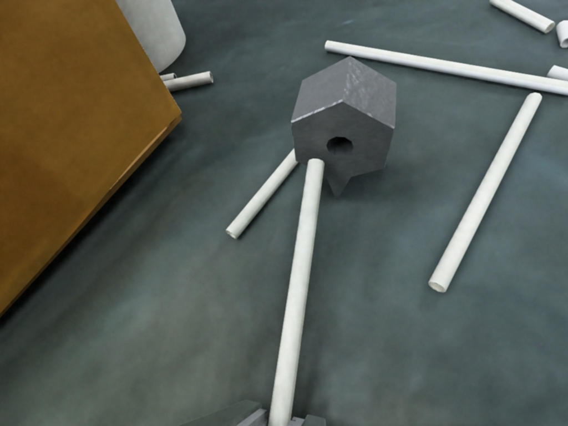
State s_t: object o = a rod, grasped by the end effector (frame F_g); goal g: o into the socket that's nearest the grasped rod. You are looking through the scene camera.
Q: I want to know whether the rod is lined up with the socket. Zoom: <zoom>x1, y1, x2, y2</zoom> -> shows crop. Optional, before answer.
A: <zoom>250, 90, 400, 240</zoom>
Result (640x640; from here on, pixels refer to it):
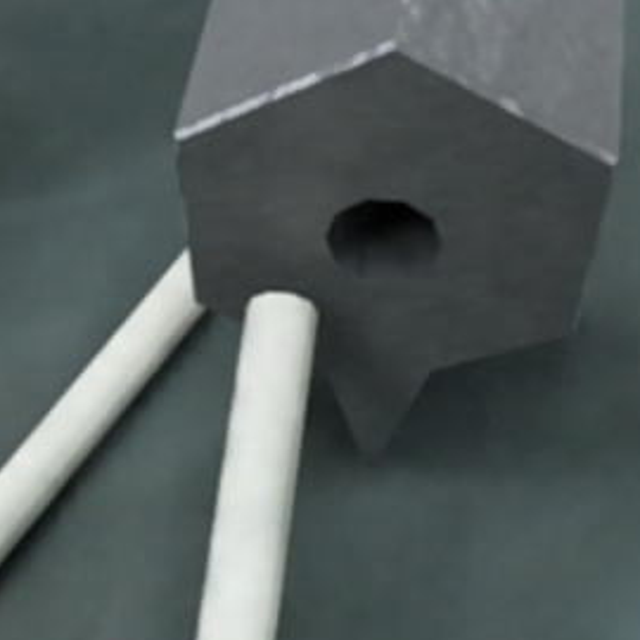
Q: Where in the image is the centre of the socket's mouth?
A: [383, 241]
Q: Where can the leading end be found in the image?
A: [282, 310]
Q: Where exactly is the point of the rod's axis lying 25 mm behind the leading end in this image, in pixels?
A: [237, 624]
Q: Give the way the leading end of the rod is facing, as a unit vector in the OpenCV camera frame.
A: [0.16, -0.93, 0.33]
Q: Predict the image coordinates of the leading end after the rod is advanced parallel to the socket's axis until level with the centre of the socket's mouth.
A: [290, 270]
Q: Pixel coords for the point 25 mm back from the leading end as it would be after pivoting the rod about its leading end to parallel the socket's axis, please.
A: [225, 594]
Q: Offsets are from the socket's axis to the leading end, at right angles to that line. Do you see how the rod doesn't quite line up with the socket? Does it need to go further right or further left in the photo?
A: It needs to go further right.
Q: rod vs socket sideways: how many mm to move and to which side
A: 6.5 mm, right
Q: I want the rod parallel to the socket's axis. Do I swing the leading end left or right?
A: right
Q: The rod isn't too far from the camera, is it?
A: Yes, it is.
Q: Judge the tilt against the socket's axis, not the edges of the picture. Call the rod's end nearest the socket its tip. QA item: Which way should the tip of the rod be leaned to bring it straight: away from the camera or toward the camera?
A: The tip should be leaned 12° away from the camera.
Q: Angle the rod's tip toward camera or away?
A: away
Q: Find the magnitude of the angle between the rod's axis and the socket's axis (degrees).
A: 12°
